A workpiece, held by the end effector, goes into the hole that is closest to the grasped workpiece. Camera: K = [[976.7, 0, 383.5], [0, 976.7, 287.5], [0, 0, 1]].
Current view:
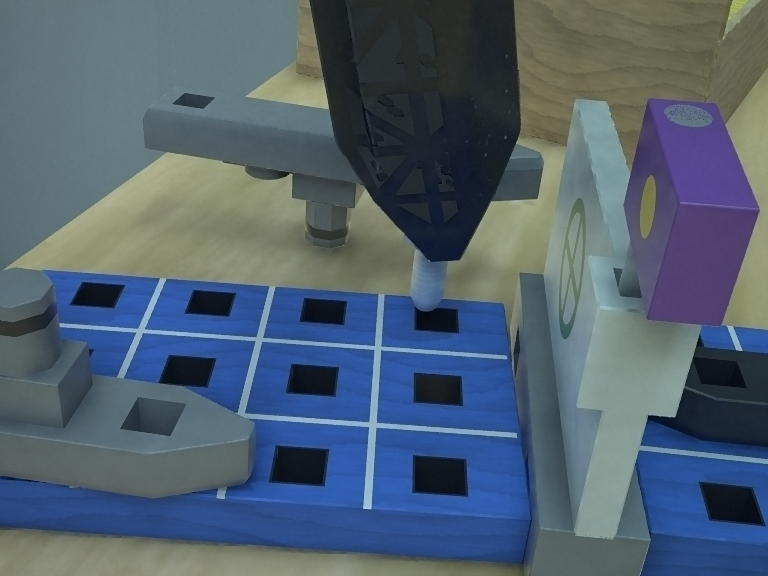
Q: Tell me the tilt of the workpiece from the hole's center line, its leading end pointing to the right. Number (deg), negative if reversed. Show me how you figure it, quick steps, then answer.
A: Leading end at (425, 305)
10 mm back along its center line: (430, 263)
If it were straight, that would be at (429, 261)
The difference has a component of 0.8 px to the right
At about 5.34 px/mm, that's 0.8 / 5.34 = 0.1 mm
Its tail end leans asin(0.1 / 10) = 1° that way, so its leading end points to the left
Answer: -1

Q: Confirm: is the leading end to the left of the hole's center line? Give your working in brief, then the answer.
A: Leading end at (425, 305), hole at (436, 319)
Gap along the axis ≈ 3.0 mm
Pushed straight in, it lands at (423, 318)
Its miss has a component of 12.7 px to the left
Scale that way ≈ 5.14 px/mm
Offset = 12.7 / 5.14 = 2.5 mm
Answer: yes

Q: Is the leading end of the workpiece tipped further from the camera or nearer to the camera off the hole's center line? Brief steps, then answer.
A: Leading end at (425, 305)
10 mm back along its center line: (430, 263)
If it were straight, that would be at (429, 261)
The difference has a component of 1.9 px nearer to the camera
At about 2.68 px/mm, that's 1.9 / 2.68 = 0.7 mm
Its tail end leans asin(0.7 / 10) = 4° that way, so its leading end points further from the camera
Answer: further
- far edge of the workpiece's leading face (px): (426, 297)
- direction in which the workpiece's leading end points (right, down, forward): [-0.08, 0.81, 0.59]
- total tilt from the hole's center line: 4°
